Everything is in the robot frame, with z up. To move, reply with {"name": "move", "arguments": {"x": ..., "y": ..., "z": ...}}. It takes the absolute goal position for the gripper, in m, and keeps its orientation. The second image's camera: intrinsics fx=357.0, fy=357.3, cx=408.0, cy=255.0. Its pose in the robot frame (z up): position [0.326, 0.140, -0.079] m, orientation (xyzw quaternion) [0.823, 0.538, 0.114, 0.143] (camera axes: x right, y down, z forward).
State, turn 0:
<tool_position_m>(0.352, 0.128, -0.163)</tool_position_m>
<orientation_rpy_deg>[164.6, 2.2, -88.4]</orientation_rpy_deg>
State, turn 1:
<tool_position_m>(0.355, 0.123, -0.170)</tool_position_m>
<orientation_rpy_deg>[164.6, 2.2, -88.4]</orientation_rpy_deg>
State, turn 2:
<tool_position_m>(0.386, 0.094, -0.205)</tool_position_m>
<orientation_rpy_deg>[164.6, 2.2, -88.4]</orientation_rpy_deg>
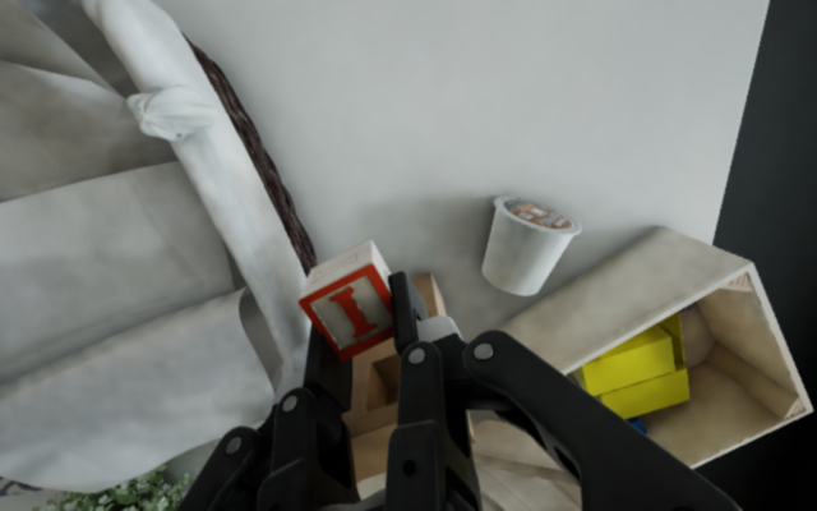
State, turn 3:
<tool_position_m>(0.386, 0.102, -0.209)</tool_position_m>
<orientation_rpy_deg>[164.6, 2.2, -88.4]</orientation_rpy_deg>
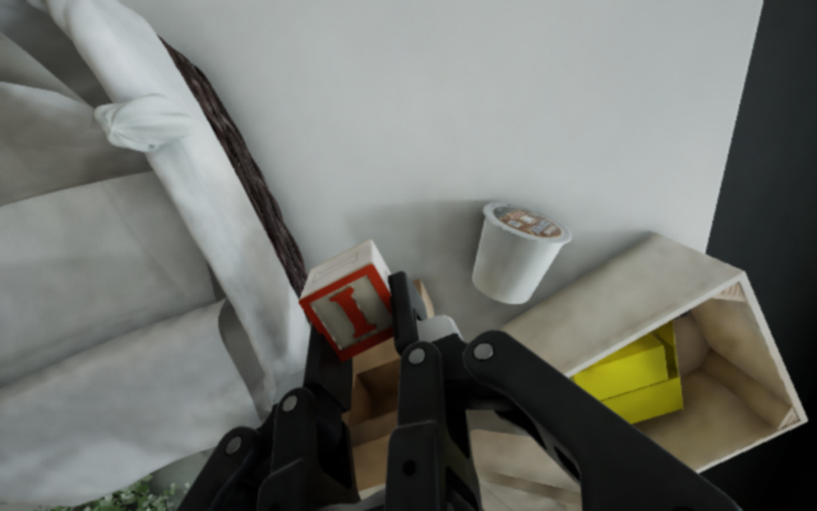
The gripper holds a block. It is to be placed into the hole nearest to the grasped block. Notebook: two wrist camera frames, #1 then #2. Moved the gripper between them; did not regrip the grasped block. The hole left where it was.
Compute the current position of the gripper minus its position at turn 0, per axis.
(0.034, -0.026, -0.046)
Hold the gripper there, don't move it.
{"name": "move", "arguments": {"x": 0.386, "y": 0.102, "z": -0.209}}
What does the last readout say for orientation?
[164.6, 2.2, -88.4]
